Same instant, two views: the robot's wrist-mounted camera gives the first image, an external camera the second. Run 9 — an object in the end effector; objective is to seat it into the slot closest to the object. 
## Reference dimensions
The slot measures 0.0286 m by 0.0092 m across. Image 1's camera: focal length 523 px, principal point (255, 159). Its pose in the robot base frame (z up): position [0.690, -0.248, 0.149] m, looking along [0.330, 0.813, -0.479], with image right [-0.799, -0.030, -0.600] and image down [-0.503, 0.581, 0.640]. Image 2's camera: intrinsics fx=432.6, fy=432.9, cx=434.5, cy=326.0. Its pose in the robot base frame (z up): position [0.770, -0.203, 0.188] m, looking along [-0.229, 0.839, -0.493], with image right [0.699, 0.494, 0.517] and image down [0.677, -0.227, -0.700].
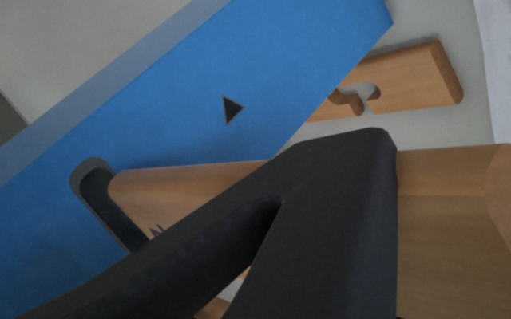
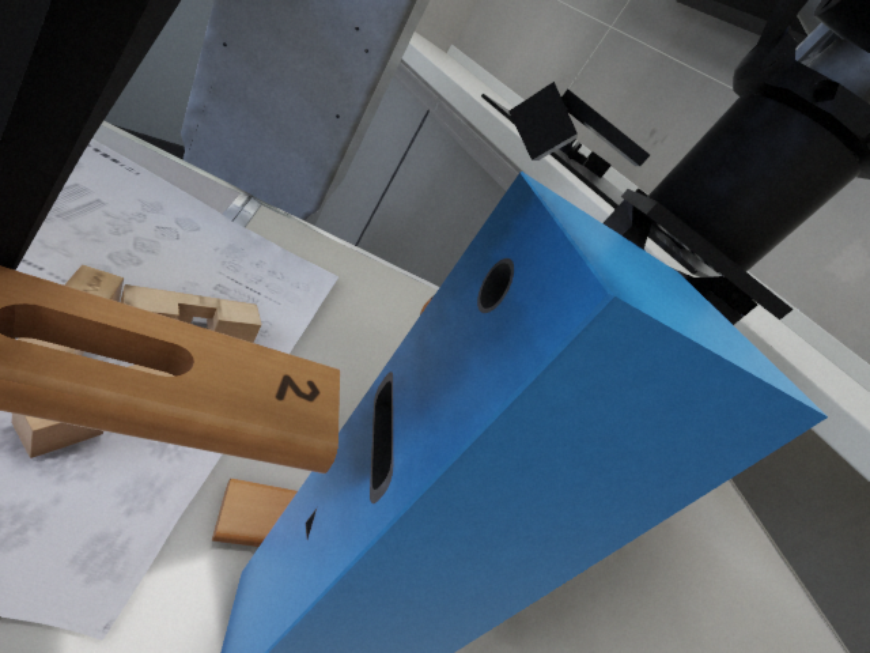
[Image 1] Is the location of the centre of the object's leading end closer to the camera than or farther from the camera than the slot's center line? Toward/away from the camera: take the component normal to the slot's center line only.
Farther
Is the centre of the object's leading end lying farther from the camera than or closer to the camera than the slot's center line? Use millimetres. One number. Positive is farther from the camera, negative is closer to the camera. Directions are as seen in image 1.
2.2
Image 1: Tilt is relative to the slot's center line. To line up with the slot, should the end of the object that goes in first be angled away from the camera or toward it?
toward
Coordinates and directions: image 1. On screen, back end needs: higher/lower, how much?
Lower, 2°
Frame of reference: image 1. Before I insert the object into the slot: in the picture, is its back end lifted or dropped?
Lifted
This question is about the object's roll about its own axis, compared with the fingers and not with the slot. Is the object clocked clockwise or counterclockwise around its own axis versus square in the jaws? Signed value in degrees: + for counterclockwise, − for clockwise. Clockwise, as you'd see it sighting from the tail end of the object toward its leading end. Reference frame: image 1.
1
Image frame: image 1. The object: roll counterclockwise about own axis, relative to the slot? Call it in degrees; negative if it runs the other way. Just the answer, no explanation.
2
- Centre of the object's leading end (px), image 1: (152, 217)
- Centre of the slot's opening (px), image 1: (122, 215)
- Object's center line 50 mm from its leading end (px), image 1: (283, 231)
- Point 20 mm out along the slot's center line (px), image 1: (160, 223)
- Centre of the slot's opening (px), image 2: (382, 430)
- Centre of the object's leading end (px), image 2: (331, 416)
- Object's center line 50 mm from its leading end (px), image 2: (72, 350)
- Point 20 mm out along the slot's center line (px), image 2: (300, 404)
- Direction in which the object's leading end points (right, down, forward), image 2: [0.85, 0.33, 0.42]
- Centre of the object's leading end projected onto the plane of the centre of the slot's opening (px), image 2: (378, 431)
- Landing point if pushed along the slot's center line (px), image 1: (130, 213)
